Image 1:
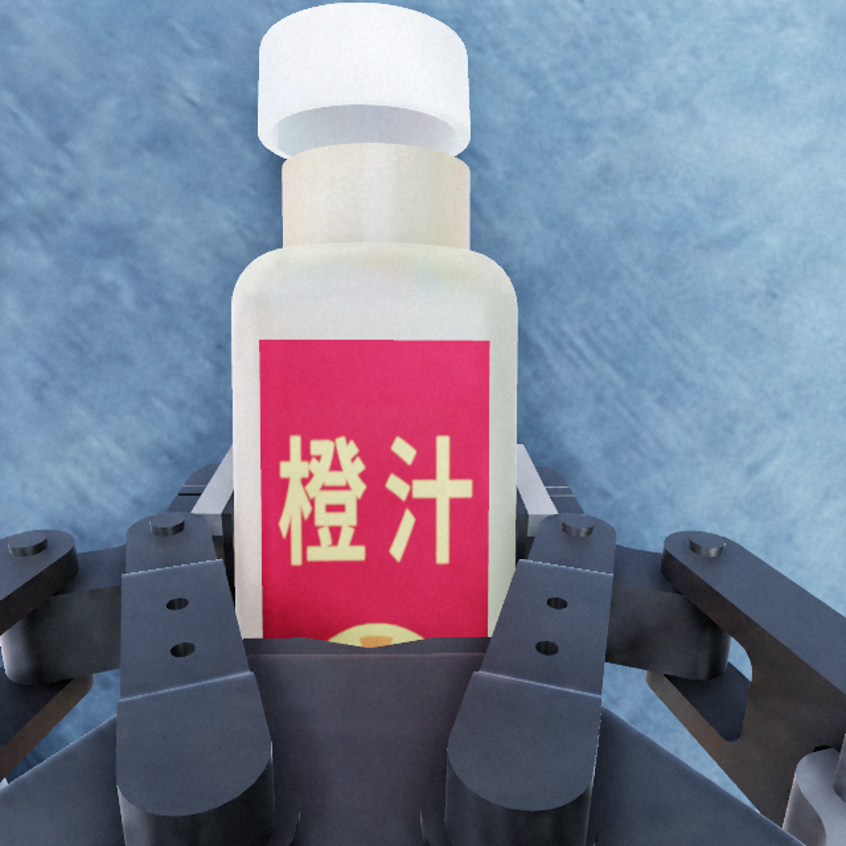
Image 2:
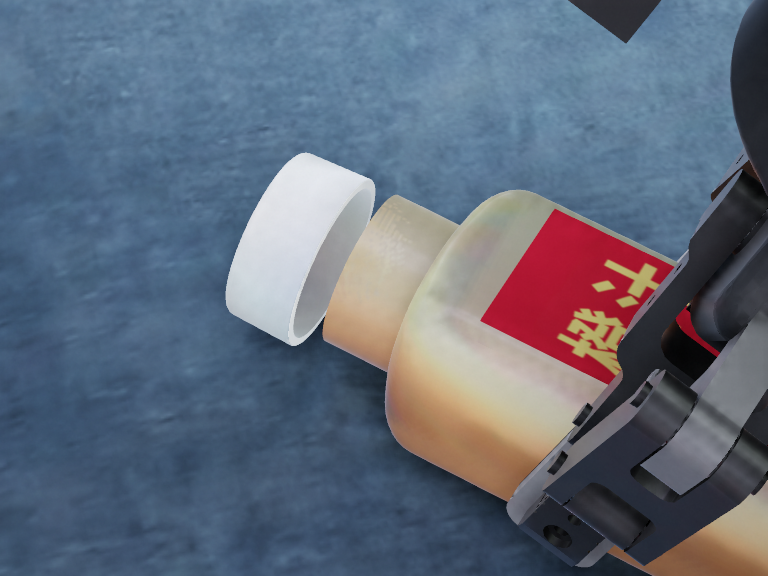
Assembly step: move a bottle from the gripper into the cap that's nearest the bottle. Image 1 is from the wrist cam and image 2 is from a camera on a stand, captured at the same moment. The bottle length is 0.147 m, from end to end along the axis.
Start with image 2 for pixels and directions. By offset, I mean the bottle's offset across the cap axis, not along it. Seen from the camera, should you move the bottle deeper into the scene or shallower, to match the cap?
Shallower

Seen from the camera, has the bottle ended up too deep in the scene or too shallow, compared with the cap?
Too deep

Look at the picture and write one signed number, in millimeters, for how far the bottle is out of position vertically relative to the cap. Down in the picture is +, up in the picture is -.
-1.7 mm

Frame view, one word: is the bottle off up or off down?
up

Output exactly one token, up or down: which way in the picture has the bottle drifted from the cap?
up
